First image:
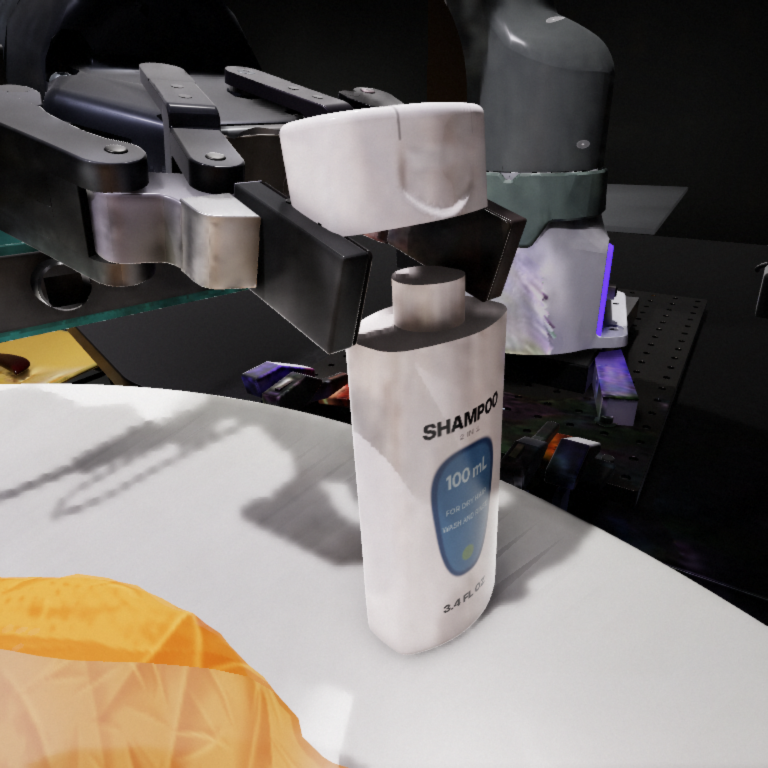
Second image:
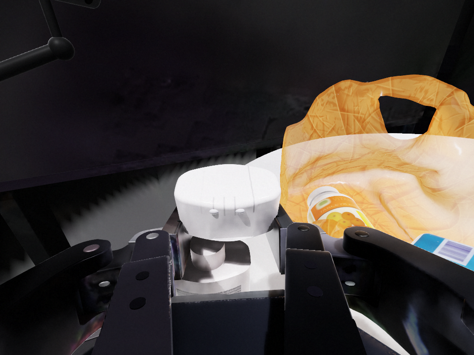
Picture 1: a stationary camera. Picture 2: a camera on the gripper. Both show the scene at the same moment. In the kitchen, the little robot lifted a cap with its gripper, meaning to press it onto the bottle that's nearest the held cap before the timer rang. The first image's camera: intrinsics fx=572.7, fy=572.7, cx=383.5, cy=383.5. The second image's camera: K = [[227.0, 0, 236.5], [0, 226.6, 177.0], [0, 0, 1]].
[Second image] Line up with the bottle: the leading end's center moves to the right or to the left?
left

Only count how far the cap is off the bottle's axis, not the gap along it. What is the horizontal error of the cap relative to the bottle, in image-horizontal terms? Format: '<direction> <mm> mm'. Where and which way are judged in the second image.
right 11.8 mm

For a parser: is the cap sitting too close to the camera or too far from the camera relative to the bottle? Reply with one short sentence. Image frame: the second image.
It is too far from the camera.

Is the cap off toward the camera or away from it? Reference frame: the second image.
away

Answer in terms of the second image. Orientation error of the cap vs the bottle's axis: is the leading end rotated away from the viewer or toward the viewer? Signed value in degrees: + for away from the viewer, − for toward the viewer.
+5

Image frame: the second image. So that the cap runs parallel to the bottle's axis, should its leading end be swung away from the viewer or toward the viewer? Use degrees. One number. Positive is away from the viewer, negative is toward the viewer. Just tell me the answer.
-5

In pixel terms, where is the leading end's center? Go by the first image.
(396, 219)

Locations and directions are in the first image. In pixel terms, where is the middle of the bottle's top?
(428, 274)

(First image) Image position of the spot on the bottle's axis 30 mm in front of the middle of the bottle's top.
(425, 141)

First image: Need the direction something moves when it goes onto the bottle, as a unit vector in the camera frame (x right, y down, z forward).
[0.05, 0.91, 0.42]

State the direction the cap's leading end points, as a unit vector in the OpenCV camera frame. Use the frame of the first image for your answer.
[0.11, 0.93, 0.36]

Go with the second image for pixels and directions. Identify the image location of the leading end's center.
(228, 216)

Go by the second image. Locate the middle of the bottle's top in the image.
(207, 241)

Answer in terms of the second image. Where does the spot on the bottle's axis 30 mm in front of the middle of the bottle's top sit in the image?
(202, 193)

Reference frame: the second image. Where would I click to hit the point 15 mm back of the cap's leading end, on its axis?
(228, 192)

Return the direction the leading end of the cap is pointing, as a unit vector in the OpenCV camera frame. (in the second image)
[0.00, 0.81, 0.58]

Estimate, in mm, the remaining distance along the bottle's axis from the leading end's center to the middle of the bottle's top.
14.7 mm

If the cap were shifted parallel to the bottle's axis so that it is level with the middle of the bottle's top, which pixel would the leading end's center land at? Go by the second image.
(229, 237)

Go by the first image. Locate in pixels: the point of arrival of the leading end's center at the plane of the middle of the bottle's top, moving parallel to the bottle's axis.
(399, 285)
